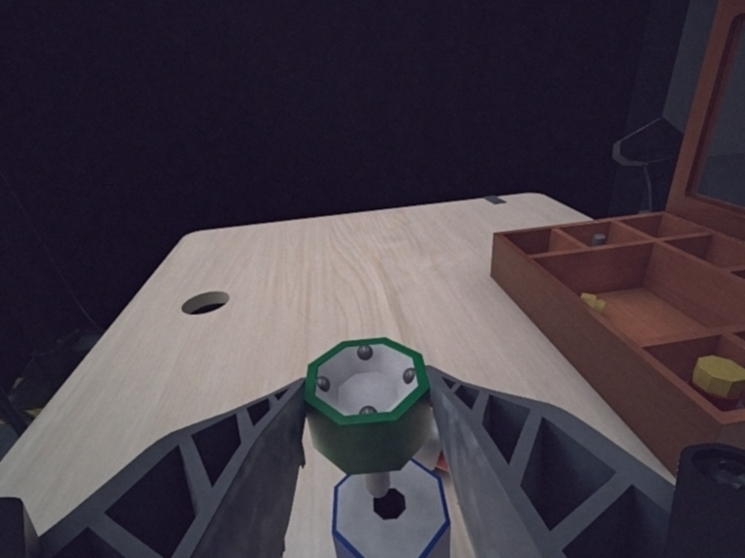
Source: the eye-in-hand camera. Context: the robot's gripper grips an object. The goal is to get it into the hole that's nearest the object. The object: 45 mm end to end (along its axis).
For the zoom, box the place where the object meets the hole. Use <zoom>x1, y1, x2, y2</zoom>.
<zoom>320, 408, 470, 558</zoom>
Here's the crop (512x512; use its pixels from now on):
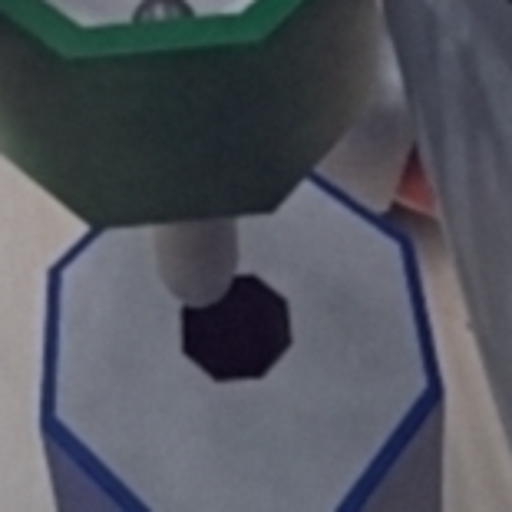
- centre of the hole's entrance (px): [236, 325]
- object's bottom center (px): [199, 277]
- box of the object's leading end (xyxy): [162, 244, 236, 313]
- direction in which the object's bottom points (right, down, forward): [0.08, 0.88, 0.47]
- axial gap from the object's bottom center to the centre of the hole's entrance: 0.0103 m
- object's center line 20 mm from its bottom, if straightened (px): [182, 120]
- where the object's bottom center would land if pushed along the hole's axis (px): [206, 349]
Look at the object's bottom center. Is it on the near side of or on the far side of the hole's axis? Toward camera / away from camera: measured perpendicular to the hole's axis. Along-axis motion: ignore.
near side
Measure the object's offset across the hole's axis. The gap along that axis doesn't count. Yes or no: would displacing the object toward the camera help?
No
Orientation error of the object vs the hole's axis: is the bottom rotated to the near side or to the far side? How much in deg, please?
1 degree to the far side
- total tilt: 1 degree
